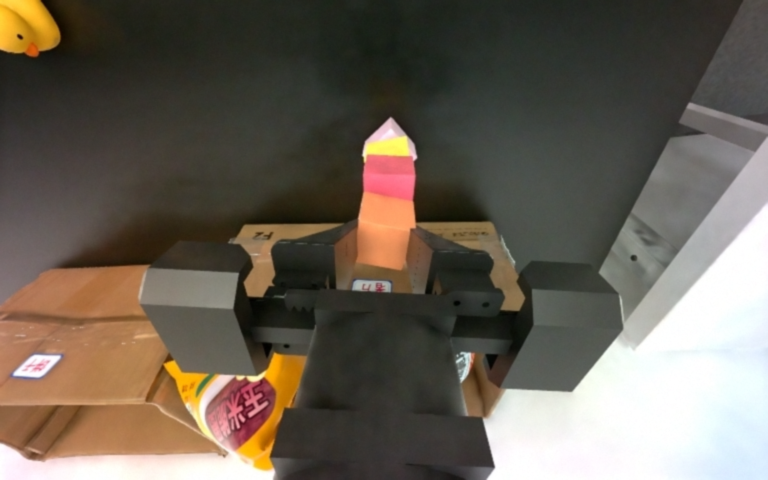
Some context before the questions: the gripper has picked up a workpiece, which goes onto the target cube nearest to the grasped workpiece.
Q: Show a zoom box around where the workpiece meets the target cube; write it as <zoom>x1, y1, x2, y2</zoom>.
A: <zoom>310, 140, 430, 260</zoom>
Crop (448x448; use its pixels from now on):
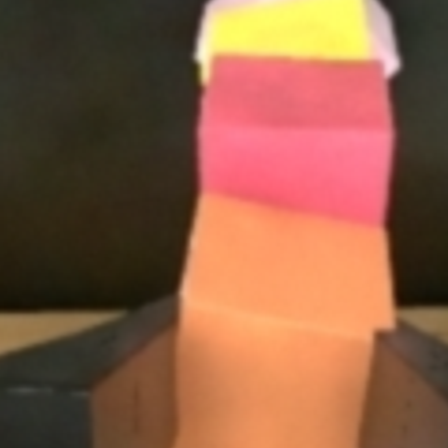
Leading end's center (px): [274, 283]
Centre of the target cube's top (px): [293, 219]
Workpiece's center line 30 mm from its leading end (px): [269, 383]
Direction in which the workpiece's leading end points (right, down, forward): [0.03, -0.65, 0.76]
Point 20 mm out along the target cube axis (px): [292, 278]
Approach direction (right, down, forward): [0.02, -0.63, 0.77]
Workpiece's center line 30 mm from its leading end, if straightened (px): [270, 381]
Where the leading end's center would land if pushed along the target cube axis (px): [274, 276]
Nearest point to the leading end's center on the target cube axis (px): [292, 225]
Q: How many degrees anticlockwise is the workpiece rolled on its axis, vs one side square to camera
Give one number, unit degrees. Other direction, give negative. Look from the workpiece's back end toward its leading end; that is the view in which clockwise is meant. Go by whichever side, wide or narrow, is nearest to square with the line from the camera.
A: -11
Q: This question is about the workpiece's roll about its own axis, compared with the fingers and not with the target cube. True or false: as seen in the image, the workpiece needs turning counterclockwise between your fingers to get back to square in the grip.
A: True
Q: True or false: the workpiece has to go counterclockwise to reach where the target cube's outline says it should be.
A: True.
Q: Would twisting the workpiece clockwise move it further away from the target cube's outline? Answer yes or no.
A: Yes
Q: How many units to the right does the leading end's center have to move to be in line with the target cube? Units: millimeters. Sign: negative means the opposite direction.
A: 3
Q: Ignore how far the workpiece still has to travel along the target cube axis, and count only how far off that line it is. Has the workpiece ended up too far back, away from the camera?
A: Yes
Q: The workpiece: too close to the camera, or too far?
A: Too far
